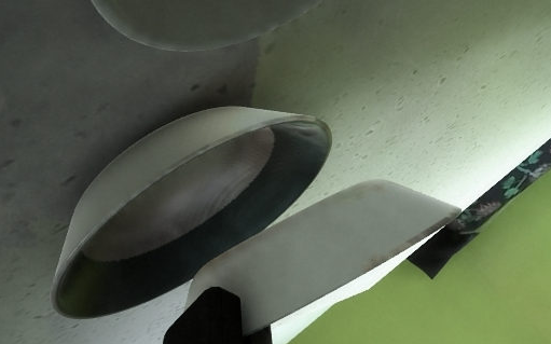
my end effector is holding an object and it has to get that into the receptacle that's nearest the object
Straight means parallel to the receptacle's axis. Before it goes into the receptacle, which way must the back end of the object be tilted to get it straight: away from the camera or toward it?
The back end must be tilted 13° toward the camera.
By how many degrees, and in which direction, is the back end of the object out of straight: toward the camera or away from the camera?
13°, away from the camera
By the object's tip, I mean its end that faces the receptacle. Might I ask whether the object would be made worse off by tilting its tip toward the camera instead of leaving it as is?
Yes
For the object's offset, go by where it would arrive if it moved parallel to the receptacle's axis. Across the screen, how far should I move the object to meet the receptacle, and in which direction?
18.9 mm to the left
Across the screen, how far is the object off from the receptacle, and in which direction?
18.9 mm to the right
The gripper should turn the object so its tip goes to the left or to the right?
So the tip goes to the left.
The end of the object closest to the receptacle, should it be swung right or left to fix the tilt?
It should be swung left.
